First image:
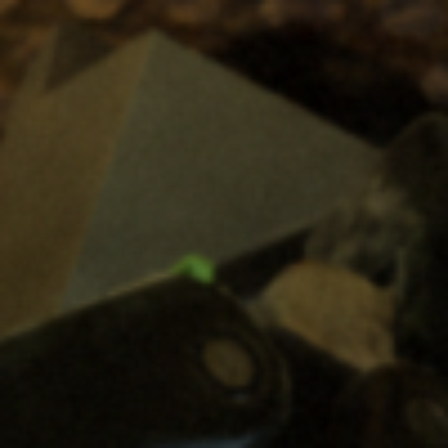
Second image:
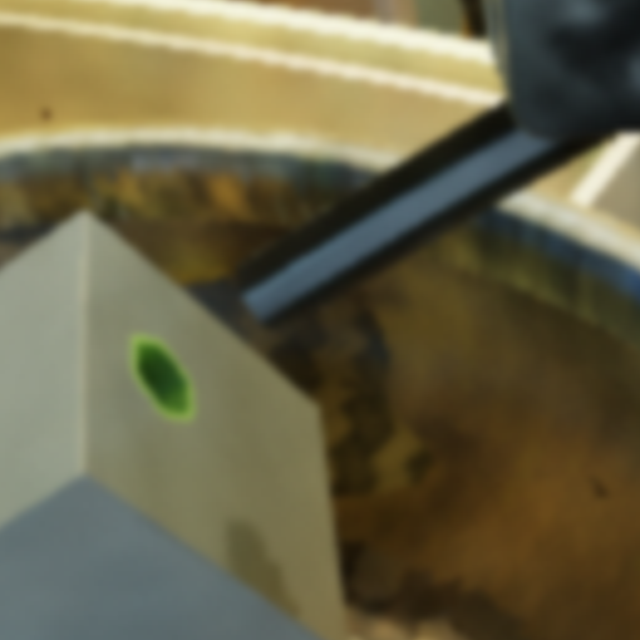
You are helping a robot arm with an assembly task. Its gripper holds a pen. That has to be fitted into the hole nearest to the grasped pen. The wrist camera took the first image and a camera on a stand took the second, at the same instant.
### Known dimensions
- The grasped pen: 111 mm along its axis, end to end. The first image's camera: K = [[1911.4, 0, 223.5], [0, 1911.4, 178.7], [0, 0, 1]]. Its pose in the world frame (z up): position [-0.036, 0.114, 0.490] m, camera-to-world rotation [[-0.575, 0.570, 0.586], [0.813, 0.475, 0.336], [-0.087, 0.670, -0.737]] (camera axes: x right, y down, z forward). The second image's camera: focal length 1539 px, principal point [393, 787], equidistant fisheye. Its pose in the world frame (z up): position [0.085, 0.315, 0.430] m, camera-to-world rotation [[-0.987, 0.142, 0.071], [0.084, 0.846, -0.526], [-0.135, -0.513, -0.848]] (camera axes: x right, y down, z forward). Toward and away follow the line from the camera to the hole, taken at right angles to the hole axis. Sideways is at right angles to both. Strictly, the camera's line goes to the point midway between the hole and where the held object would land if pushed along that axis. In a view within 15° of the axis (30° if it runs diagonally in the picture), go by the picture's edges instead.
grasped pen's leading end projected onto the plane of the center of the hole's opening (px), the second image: [155, 364]
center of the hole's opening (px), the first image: [198, 297]
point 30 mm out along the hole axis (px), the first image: [325, 253]
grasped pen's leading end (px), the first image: [242, 283]
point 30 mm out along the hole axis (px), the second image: [405, 232]
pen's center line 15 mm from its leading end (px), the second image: [385, 221]
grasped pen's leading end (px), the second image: [260, 299]
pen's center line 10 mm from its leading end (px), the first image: [283, 268]
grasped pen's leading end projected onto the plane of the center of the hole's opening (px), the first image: [188, 302]
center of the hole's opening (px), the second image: [163, 377]
